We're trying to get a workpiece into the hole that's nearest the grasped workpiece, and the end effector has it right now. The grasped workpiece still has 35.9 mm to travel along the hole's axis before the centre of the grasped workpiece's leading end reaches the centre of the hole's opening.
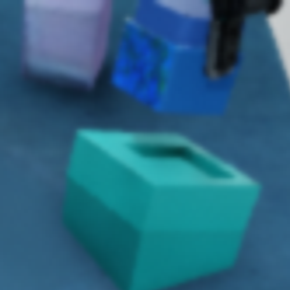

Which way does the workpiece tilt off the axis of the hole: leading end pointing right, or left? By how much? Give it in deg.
0°
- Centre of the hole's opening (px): (179, 160)
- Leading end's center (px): (167, 98)
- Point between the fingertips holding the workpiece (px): (187, 56)
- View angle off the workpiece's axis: 77°
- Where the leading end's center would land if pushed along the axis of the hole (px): (153, 147)
